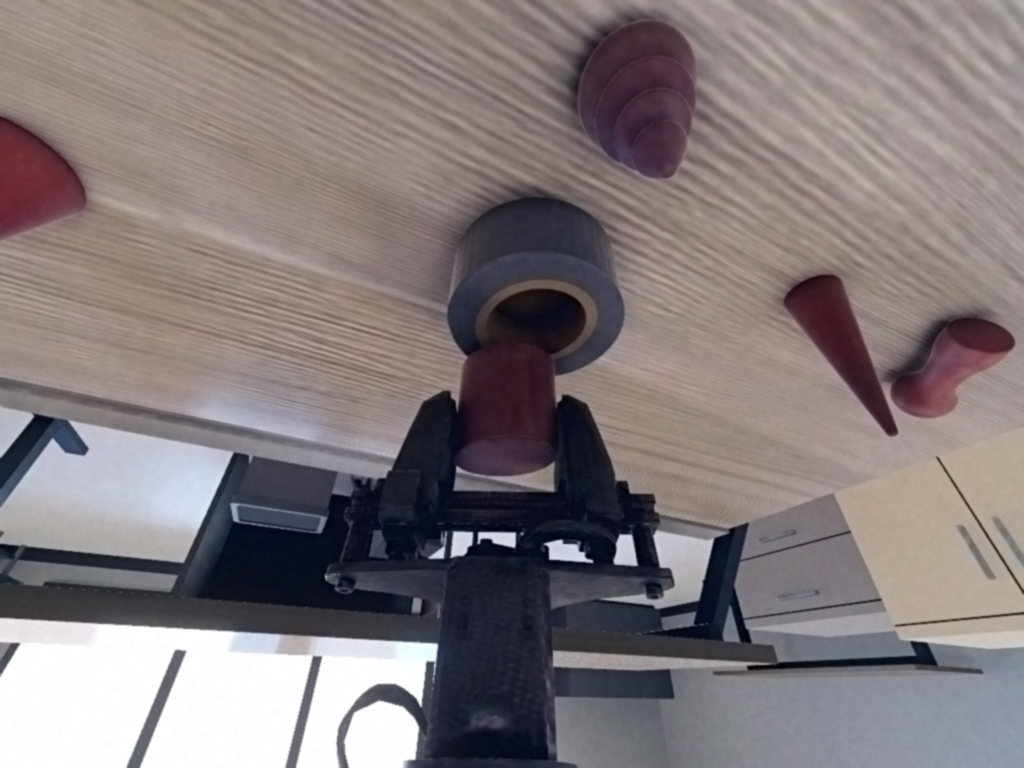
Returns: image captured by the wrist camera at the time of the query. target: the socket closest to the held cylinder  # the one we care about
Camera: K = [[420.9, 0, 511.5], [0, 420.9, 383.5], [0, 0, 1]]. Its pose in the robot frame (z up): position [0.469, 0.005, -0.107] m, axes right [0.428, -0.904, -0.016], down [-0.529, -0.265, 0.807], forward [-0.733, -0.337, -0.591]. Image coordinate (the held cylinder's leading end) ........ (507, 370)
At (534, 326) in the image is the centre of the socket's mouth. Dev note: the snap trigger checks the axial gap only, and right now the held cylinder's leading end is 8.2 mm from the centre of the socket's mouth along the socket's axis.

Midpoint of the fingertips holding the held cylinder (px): (506, 412)
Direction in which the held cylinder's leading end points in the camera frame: [0.02, -0.85, 0.53]
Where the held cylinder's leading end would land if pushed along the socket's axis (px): (507, 355)
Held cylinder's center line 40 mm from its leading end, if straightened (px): (505, 455)

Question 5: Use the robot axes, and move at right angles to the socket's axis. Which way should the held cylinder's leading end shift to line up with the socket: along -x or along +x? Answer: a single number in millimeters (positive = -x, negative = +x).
-21.1

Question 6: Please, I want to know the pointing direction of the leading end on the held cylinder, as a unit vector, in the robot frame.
[0.07, 0.03, -1.00]

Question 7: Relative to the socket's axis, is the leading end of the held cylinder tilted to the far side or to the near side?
Near side

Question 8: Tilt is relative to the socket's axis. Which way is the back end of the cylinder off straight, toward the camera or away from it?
Away from the camera, by 4°.

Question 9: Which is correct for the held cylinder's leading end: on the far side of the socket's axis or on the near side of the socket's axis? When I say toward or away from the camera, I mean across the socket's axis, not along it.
Far side

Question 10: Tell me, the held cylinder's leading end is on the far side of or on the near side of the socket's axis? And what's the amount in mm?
Far side, 17.9 mm

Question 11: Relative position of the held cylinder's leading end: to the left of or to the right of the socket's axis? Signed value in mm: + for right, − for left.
-11.3

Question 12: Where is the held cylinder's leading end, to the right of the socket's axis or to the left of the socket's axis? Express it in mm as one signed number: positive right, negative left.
-11.3

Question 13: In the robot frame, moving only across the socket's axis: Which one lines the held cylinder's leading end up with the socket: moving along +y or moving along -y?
-y

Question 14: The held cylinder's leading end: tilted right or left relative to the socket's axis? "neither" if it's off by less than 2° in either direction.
neither

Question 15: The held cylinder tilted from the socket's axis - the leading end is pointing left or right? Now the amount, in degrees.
0°
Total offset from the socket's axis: 21.2 mm
